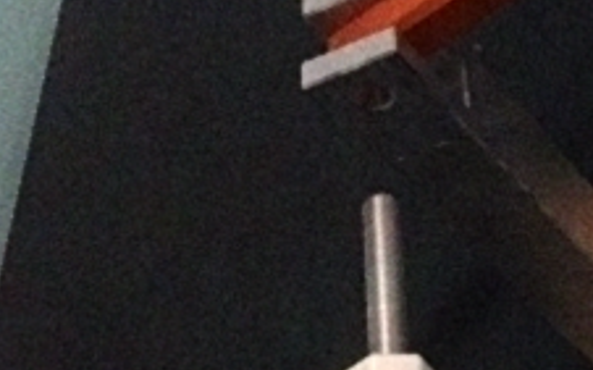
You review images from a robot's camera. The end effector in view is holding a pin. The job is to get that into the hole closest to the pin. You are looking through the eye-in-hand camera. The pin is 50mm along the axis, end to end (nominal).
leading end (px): x=380, y=200
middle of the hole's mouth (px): x=375, y=97
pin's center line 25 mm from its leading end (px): x=389, y=351
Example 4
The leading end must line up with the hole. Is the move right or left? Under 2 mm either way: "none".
none
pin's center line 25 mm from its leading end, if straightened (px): x=387, y=350
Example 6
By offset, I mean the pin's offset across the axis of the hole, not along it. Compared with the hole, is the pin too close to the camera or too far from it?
Too close
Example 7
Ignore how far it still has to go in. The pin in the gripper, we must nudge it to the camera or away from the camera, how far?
Away from the camera, 7 mm.
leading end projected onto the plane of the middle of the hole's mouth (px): x=375, y=72
